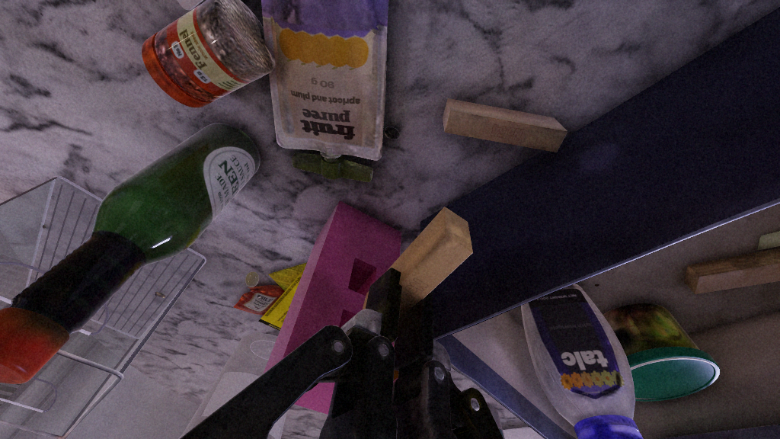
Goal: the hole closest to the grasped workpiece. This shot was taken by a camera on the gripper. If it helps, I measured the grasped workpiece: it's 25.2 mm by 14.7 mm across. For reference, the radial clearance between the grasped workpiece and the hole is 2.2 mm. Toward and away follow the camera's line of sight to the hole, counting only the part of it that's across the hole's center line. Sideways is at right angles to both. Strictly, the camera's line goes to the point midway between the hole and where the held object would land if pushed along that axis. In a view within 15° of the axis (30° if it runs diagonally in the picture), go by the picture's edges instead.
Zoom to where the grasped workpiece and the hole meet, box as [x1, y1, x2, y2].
[270, 140, 510, 380]
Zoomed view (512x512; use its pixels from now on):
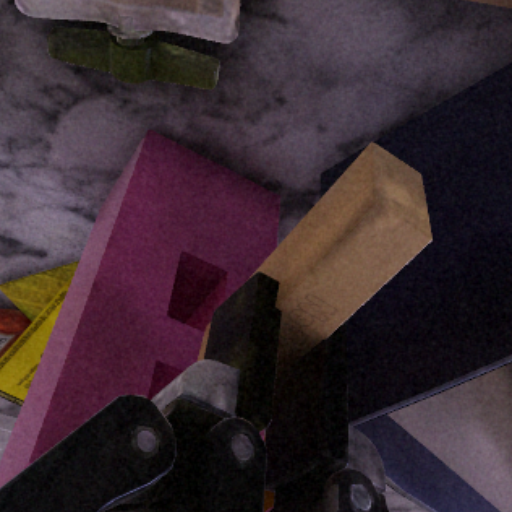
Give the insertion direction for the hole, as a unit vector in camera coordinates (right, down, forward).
[-0.51, 0.66, 0.56]
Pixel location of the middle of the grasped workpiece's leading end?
(219, 372)
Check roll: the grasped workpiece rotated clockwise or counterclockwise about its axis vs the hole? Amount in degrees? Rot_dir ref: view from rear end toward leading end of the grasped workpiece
Clockwise, 5.6°
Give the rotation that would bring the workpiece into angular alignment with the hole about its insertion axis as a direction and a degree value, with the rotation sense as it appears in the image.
anticlockwise 5.6 deg
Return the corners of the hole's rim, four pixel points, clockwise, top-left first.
(156, 359), (211, 382), (198, 477), (134, 454)
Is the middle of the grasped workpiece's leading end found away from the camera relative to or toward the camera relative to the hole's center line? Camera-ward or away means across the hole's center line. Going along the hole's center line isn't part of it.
Away
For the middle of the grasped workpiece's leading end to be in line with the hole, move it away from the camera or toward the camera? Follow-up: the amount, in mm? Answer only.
Toward, 3.4 mm
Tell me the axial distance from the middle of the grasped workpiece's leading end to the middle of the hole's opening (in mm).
21.9 mm
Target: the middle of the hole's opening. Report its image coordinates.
(176, 415)
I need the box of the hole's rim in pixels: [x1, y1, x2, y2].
[134, 359, 211, 477]
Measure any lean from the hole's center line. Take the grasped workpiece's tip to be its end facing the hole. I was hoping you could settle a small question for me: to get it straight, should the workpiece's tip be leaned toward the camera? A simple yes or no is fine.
No
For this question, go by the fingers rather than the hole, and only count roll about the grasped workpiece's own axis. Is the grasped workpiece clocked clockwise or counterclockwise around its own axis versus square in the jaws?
Clockwise
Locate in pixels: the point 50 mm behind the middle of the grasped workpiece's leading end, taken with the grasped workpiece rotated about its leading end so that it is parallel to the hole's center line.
(324, 266)
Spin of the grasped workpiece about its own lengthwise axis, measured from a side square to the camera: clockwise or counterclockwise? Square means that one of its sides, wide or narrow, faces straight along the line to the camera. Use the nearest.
Counterclockwise
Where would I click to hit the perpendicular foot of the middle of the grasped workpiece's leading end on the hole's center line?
(212, 379)
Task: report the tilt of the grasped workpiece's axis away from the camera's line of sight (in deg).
45.3°
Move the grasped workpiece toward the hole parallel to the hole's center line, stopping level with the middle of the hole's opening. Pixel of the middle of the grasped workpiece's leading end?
(183, 409)
